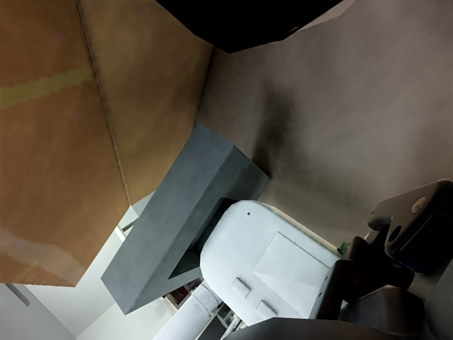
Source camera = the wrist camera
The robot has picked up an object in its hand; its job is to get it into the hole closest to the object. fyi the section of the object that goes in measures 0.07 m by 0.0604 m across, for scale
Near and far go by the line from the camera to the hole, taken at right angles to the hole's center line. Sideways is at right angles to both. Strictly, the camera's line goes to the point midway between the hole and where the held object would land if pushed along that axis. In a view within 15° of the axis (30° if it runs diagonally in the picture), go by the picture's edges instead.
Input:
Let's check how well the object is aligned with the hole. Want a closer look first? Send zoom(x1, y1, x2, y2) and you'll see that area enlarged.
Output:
zoom(100, 100, 340, 340)
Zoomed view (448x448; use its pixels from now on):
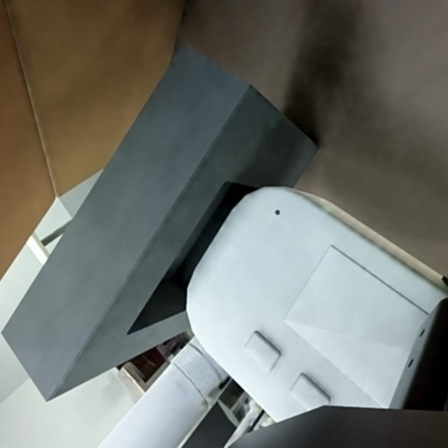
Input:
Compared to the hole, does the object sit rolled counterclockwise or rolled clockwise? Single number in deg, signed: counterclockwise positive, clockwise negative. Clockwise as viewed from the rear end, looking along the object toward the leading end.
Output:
0
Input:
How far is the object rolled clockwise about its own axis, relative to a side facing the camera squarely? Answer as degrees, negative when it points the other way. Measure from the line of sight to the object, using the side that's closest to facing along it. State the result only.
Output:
-15
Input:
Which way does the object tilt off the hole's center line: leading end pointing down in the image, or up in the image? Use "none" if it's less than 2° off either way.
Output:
none
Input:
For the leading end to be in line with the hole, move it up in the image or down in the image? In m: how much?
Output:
Down, 0.0143 m
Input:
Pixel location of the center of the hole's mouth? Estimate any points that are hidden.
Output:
[210, 252]
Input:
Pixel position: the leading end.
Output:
[240, 236]
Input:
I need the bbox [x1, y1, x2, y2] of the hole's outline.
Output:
[124, 180, 273, 336]
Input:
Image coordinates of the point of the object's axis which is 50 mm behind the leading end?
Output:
[332, 309]
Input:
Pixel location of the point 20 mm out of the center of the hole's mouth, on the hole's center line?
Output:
[243, 282]
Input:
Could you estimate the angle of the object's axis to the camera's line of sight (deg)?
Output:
74°
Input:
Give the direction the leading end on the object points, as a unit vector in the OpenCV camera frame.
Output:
[-0.76, -0.49, 0.43]
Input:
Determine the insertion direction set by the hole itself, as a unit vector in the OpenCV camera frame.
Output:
[-0.75, -0.50, 0.44]
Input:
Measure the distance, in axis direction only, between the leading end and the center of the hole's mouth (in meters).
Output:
0.0052 m
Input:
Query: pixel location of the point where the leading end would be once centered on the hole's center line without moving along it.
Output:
[218, 260]
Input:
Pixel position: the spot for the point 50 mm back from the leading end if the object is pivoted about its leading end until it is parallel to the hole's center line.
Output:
[331, 311]
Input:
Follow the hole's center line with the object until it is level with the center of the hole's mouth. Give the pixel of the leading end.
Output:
[231, 229]
